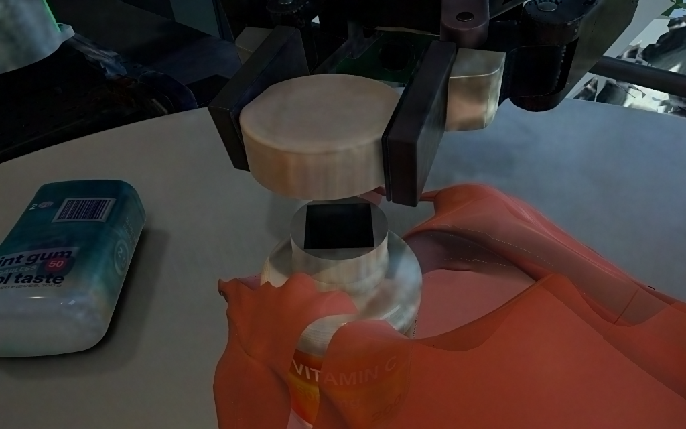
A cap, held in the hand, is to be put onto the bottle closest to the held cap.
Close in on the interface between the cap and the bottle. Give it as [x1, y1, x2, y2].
[120, 20, 500, 400]
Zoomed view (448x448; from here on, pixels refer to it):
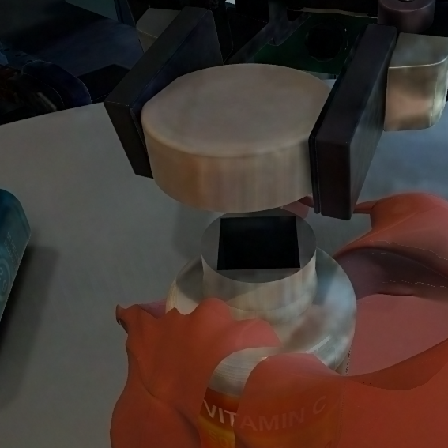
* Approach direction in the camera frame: [0.03, 0.76, 0.64]
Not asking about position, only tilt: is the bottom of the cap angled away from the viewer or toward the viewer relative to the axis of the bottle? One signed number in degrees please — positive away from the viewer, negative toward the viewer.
-1
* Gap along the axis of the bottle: 33 mm
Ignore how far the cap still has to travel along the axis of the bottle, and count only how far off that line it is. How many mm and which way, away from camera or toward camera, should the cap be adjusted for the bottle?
9 mm away from the camera.
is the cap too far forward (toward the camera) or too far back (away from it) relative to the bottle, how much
too far forward, 9 mm
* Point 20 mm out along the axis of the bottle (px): (255, 179)
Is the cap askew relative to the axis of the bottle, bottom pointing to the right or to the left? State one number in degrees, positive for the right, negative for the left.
1
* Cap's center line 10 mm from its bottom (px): (240, 114)
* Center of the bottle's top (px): (258, 241)
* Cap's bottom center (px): (243, 156)
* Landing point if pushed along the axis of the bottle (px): (249, 266)
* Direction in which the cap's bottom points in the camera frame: [0.04, 0.77, 0.63]
